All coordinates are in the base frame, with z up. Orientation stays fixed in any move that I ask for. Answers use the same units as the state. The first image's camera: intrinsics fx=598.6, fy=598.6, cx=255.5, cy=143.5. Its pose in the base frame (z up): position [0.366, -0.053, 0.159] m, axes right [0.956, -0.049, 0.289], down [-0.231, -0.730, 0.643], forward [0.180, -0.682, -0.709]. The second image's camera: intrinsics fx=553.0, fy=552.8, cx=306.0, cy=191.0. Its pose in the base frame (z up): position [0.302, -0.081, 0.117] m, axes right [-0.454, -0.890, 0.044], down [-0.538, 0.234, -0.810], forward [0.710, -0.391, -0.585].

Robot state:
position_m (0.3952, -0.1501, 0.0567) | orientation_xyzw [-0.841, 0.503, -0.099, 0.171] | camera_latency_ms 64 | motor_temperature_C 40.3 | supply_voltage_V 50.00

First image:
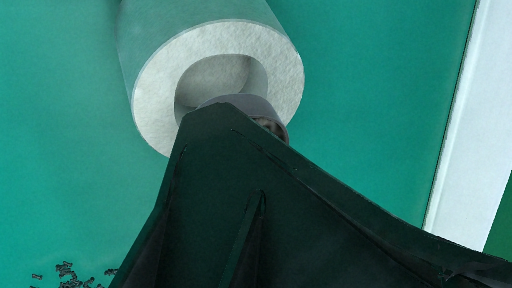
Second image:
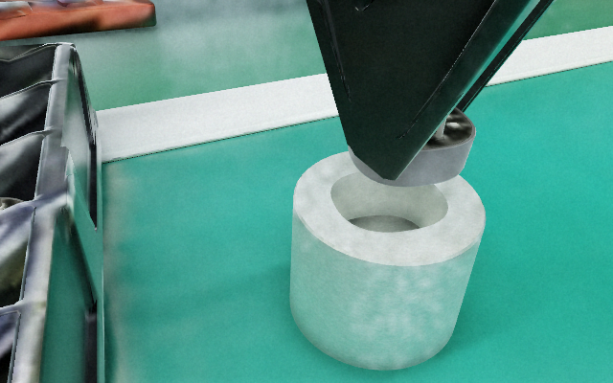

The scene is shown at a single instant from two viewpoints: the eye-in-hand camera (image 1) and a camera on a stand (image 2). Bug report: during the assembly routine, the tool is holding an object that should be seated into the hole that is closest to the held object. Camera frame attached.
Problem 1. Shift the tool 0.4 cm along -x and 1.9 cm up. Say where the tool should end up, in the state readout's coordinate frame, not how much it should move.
(0.3912, -0.1501, 0.0757)

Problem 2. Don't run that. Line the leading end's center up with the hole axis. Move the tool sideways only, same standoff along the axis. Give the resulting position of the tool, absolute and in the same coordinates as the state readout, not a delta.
(0.3963, -0.1482, 0.0567)
